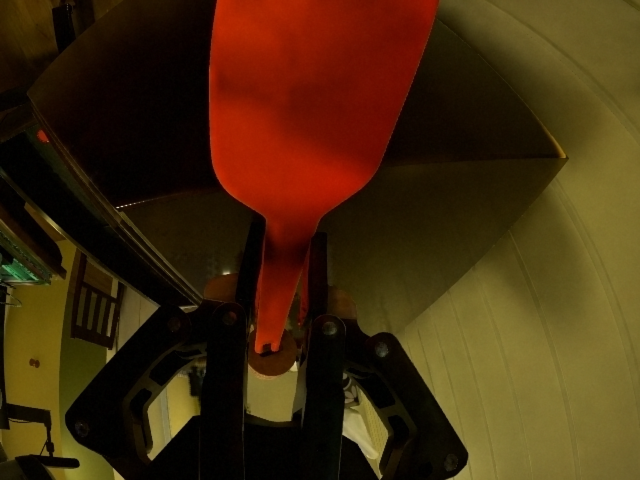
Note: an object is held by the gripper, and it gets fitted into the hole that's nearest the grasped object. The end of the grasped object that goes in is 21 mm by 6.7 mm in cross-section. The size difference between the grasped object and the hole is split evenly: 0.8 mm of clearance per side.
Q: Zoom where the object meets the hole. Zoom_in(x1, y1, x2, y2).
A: zoom_in(220, 290, 320, 390)
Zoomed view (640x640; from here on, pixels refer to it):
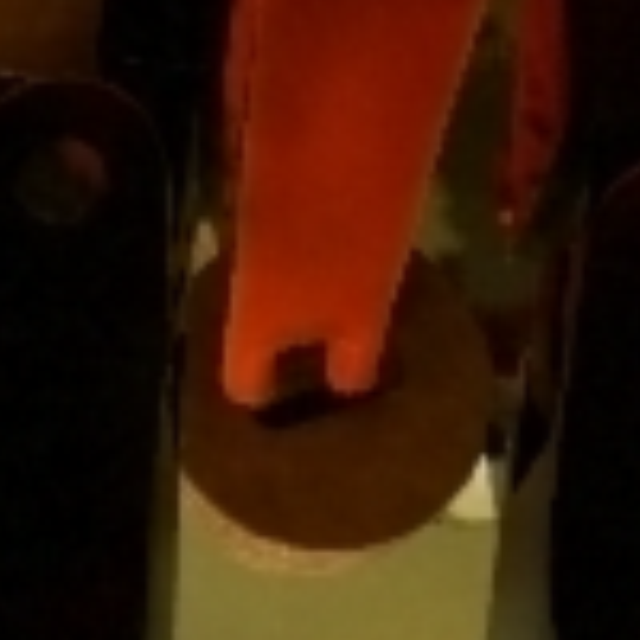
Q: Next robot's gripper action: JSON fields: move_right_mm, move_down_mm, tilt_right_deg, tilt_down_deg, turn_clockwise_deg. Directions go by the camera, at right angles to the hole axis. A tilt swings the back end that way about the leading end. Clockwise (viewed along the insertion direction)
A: {"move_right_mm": 4.1, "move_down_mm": -0.4, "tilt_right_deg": 1, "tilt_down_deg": 7, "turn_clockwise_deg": -14}
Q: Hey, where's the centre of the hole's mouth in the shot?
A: x=326, y=383
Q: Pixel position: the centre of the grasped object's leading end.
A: x=298, y=380
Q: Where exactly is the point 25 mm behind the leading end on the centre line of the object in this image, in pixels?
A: x=307, y=321
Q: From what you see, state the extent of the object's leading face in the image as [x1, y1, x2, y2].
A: [223, 355, 372, 405]
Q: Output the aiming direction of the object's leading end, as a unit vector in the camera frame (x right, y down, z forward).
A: [-0.21, 0.62, 0.76]
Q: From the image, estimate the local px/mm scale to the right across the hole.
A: 7.2
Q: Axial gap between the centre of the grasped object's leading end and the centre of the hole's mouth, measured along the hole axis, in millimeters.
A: Unclear from nearly end-on: about 0 to 13 mm. A side view would help.
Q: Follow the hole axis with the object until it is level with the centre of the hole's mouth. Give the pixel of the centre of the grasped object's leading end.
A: x=296, y=383
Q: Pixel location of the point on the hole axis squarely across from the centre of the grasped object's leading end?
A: x=327, y=380
